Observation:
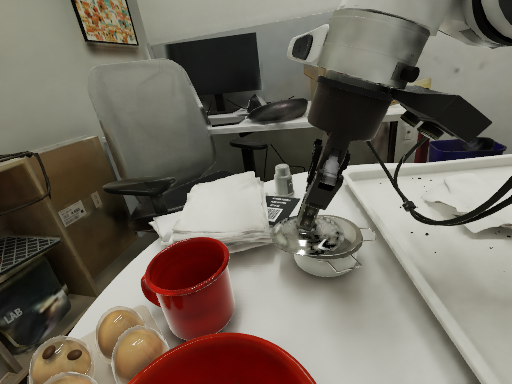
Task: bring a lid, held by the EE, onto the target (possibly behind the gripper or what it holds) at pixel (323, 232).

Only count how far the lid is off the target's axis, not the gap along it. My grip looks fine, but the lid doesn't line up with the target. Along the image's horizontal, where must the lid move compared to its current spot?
To the right of it.
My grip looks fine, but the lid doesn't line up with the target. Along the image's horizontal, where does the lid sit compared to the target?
To the left of it.
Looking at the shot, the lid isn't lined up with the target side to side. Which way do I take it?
Right
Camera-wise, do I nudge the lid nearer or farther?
farther
